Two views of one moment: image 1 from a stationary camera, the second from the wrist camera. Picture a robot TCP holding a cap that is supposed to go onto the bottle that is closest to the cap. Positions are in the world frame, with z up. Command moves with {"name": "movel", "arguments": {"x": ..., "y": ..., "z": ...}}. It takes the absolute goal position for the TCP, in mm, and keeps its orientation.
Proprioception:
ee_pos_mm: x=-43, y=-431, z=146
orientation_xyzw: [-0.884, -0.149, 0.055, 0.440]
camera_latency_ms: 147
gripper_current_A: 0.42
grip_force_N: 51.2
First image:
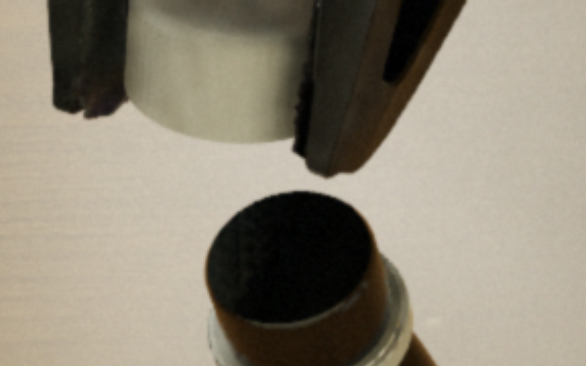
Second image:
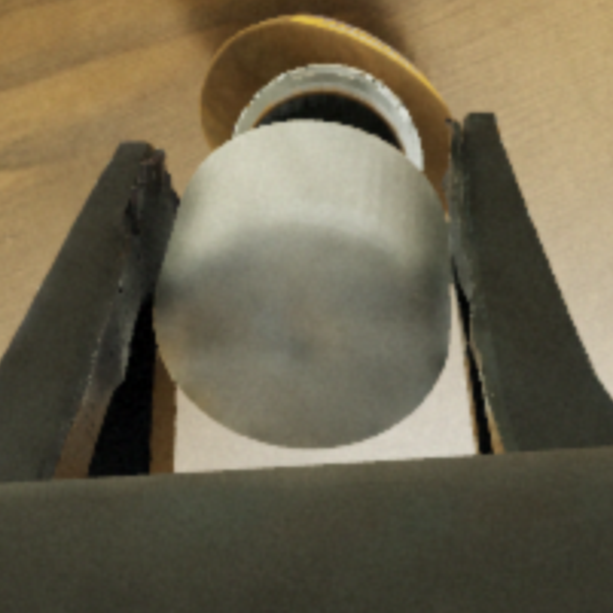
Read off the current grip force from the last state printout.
51.2 N

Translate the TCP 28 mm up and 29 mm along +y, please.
{"name": "movel", "arguments": {"x": -43, "y": -402, "z": 174}}

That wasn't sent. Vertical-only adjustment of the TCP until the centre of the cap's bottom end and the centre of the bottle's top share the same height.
{"name": "movel", "arguments": {"x": -43, "y": -431, "z": 108}}
